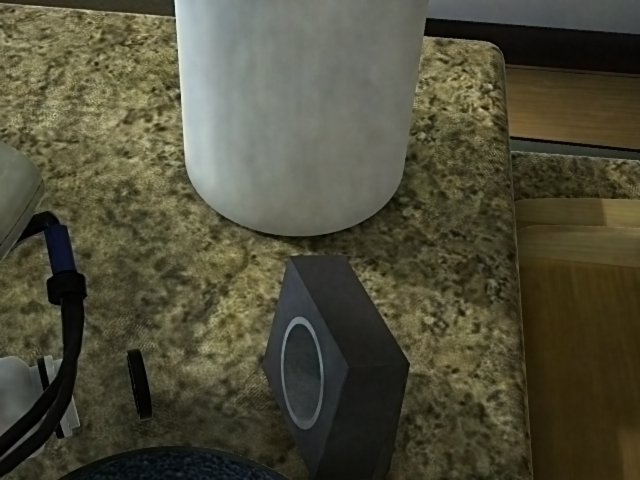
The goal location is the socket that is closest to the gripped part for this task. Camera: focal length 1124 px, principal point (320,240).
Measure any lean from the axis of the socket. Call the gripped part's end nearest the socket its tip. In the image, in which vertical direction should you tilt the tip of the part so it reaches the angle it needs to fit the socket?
Down
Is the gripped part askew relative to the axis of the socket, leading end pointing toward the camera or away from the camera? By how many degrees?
Toward, 12°
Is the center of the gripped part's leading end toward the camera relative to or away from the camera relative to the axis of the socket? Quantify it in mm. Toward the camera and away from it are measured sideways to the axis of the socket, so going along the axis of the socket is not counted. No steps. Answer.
Toward, 1.4 mm
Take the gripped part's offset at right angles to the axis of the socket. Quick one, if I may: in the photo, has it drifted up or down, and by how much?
Down, 2.4 mm
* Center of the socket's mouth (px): (301,372)
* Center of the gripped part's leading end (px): (71,392)
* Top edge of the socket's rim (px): (298,323)
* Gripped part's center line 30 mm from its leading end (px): (9,409)
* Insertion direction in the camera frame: [0.92, -0.01, 0.39]
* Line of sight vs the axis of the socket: 68°
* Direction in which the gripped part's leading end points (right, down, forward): [0.94, -0.25, 0.22]
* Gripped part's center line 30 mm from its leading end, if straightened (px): (7,396)
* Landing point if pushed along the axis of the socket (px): (302,377)
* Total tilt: 17°
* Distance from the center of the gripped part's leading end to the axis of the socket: 2.8 mm
